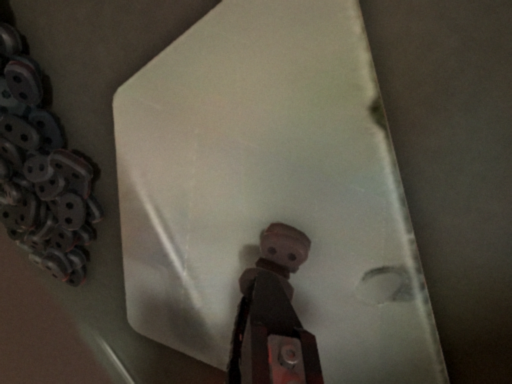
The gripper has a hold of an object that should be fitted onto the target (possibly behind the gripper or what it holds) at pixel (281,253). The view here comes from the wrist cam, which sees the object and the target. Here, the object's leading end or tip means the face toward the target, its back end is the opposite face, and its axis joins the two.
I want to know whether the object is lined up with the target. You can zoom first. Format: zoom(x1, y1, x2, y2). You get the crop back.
zoom(210, 220, 330, 340)
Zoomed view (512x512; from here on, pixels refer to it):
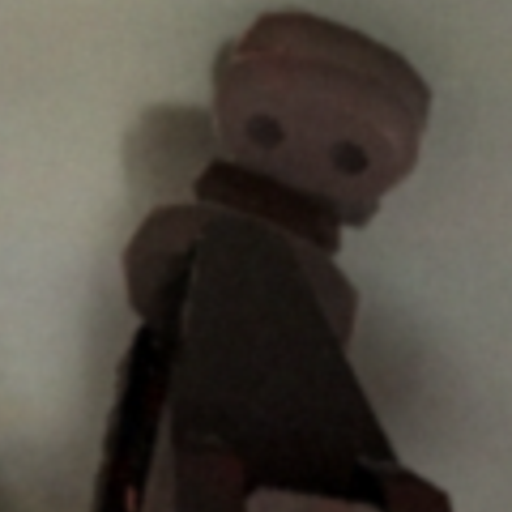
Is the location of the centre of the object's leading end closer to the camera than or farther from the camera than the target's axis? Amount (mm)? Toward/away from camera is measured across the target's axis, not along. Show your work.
Leading end at (249, 265), target at (304, 144)
Gap along the axis ≈ 18.6 mm
Pushed straight on, it lands at (307, 146)
Its miss has a component of 0.9 px farther from the camera
Scale that way ≈ 7.42 px/mm
Offset = 0.9 / 7.42 = 0.1 mm
So: 0.1 mm farther
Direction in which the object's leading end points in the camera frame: [0.29, -0.47, 0.83]
